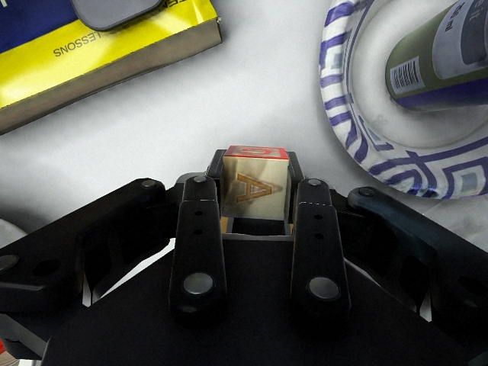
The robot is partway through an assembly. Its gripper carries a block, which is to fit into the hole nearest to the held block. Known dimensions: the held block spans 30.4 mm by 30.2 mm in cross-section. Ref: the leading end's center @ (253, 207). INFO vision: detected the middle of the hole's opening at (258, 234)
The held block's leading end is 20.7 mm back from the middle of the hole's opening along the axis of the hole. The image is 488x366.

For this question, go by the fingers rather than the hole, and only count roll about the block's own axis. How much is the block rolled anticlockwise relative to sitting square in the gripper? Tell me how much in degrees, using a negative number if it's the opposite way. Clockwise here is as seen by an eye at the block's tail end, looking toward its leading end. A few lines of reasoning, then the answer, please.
Across its leading end, its midline runs from (225, 206) to (282, 209)
Square in the fingers, that would run from (224, 206) to (282, 209)
So it's rolled about 2° clockwise
=> -2
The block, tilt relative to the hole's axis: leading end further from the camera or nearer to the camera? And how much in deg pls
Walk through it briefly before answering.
If it were straight, the block would be seen about 53° from end-on
It's seen about 69° from end-on
Its tail end leans 69 - 53 = 16° further from the camera, so its leading end points nearer to the camera
=> nearer, 16°
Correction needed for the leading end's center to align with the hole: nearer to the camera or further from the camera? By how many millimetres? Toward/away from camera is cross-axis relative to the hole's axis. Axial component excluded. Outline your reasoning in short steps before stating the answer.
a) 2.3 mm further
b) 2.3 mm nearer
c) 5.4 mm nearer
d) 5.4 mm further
Leading end at (253, 207), hole at (258, 234)
Gap along the axis ≈ 20.7 mm
Pushed straight in, it lands at (251, 236)
Its miss has a component of 2.7 px nearer to the camera
Scale that way ≈ 1.19 px/mm
Offset = 2.7 / 1.19 = 2.3 mm
=> a
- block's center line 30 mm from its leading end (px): (256, 152)
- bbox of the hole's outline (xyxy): [229, 216, 287, 256]
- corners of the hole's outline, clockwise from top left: (233, 216), (283, 219), (287, 256), (229, 252)
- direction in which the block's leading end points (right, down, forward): [-0.04, 0.96, 0.29]
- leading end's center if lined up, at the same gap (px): (261, 205)
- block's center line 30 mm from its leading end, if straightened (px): (257, 157)
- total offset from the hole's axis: 4.6 mm
